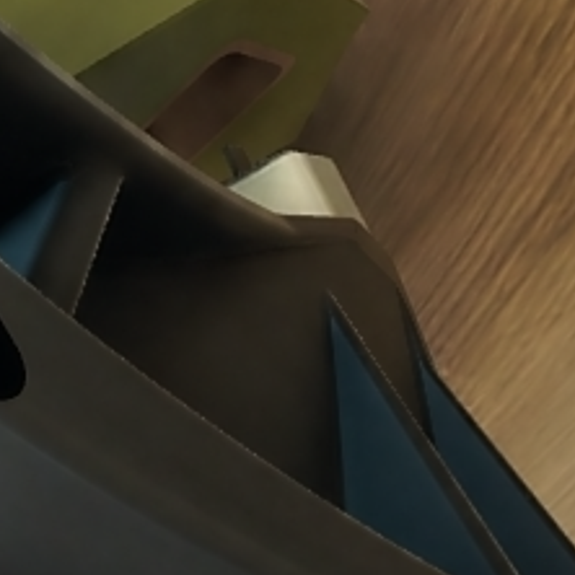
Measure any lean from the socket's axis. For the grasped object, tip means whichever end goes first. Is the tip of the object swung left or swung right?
It's swung right.

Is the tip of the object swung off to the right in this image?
Yes.

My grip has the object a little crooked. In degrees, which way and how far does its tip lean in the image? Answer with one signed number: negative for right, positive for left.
-9°
